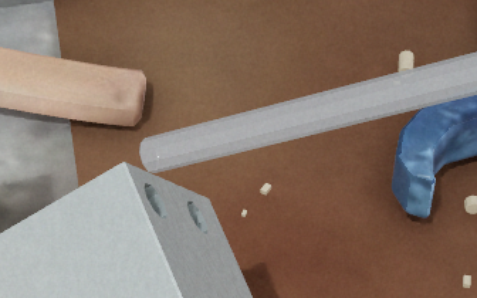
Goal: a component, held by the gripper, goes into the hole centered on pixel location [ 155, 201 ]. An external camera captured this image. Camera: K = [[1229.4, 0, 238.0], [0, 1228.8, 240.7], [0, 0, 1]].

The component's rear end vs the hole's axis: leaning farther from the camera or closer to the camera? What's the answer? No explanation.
Closer
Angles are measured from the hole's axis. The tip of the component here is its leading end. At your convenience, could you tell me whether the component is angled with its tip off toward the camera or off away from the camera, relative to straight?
Away
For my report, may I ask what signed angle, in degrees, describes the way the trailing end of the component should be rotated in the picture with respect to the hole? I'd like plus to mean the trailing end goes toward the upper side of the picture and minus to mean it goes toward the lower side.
+14°
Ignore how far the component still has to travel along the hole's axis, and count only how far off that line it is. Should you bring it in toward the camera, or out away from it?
In toward the camera
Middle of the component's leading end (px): (148, 156)
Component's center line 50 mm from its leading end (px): (384, 96)
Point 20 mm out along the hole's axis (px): (243, 151)
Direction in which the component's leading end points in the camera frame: [-0.88, 0.18, 0.44]
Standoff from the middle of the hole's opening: 1.3 mm
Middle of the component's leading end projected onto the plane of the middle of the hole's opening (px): (143, 159)
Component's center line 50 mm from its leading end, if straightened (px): (370, 27)
